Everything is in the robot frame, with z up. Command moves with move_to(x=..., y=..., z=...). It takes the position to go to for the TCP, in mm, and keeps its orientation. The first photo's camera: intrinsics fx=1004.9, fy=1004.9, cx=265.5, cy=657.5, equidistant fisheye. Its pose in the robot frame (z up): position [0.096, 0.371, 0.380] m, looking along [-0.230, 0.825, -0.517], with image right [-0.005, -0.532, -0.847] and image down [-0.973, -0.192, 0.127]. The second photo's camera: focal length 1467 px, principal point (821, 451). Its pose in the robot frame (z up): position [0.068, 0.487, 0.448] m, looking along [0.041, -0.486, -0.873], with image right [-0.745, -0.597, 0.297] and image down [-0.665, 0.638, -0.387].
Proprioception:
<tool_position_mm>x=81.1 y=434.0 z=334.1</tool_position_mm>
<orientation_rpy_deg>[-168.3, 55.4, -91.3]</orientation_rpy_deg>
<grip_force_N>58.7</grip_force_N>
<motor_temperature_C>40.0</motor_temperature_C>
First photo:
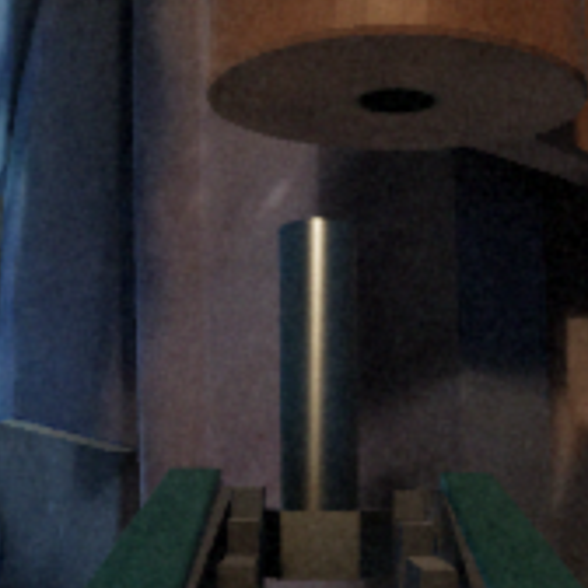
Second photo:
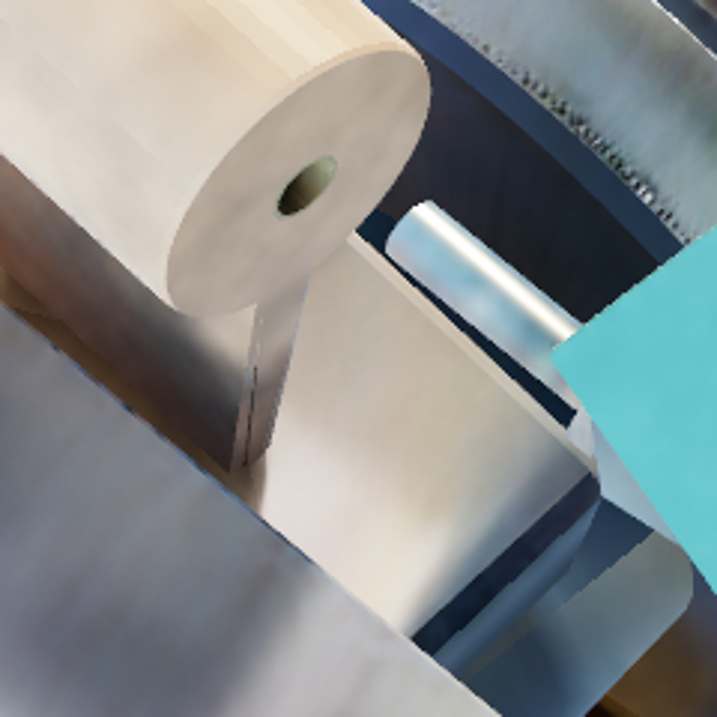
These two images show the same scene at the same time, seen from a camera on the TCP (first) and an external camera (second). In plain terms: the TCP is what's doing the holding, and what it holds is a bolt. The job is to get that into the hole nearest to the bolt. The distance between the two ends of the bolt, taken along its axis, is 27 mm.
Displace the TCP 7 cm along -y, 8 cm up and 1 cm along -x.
move_to(x=71.1, y=364.0, z=414.1)

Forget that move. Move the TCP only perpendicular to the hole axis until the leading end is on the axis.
move_to(x=81.1, y=434.1, z=325.8)
